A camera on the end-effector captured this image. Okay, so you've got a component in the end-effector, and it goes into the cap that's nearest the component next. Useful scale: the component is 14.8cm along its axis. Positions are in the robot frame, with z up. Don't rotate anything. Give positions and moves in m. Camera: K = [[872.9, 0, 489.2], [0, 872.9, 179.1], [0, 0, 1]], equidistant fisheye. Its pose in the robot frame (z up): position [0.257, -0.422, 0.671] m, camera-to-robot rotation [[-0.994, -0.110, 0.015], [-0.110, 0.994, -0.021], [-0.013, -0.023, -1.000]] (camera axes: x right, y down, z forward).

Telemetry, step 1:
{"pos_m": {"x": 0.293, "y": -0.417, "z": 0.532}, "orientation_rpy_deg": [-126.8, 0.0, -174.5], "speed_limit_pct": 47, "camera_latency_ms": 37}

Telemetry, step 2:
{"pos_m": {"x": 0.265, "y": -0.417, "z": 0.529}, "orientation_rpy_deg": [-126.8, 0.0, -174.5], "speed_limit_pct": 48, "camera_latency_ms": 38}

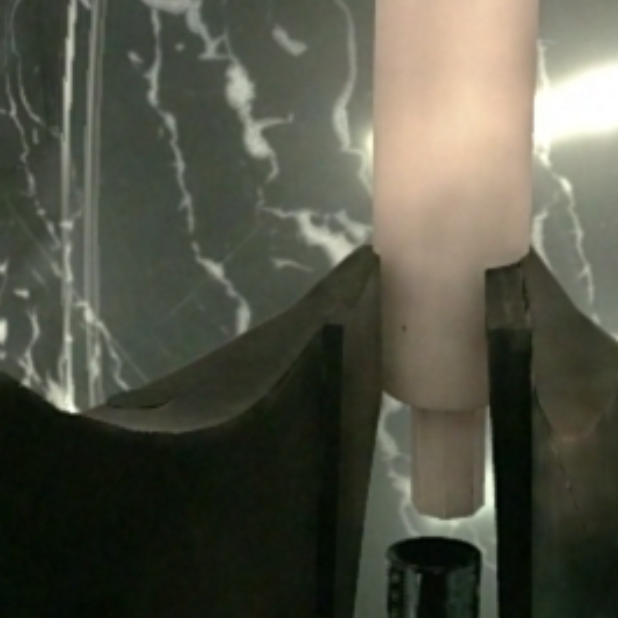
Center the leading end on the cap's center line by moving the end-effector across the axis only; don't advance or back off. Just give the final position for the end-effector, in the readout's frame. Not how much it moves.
{"x": 0.267, "y": -0.417, "z": 0.531}

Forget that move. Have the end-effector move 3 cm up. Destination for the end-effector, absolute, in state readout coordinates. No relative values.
{"x": 0.265, "y": -0.417, "z": 0.559}

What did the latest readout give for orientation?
[-126.8, 0.0, -174.5]
